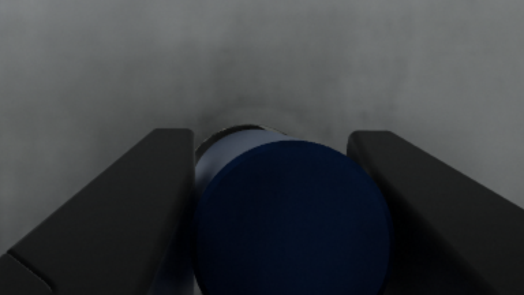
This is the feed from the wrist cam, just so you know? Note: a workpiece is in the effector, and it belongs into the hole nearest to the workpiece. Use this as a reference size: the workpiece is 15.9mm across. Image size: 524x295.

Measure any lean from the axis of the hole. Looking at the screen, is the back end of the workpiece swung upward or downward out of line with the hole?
upward
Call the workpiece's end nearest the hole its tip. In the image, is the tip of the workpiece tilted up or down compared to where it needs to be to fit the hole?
down
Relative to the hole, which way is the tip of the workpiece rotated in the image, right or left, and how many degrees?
Right, 7.1 degrees
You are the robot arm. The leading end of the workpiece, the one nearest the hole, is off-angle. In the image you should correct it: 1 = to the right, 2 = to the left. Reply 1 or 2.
2
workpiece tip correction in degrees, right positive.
-7.1
